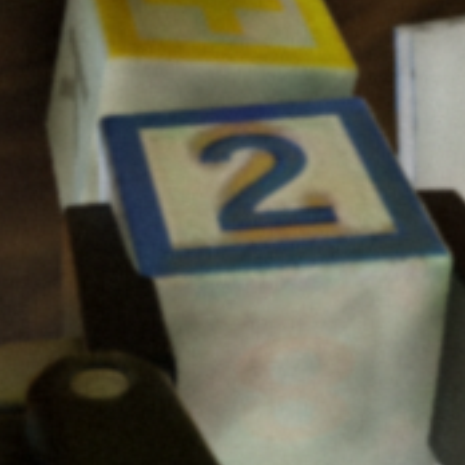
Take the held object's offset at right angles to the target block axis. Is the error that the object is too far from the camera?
Yes
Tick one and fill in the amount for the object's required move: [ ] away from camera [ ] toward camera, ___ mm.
Toward camera, 2.3 mm
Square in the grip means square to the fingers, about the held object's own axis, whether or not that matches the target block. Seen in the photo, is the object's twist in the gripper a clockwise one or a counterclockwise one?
It's a counterclockwise twist.
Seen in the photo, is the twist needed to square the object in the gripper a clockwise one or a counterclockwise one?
It's a clockwise twist.
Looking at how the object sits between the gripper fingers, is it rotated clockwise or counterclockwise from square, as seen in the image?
Counterclockwise
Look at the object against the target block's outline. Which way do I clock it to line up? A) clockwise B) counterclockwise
A
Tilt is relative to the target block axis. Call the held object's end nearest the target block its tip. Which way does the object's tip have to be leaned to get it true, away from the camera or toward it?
Toward
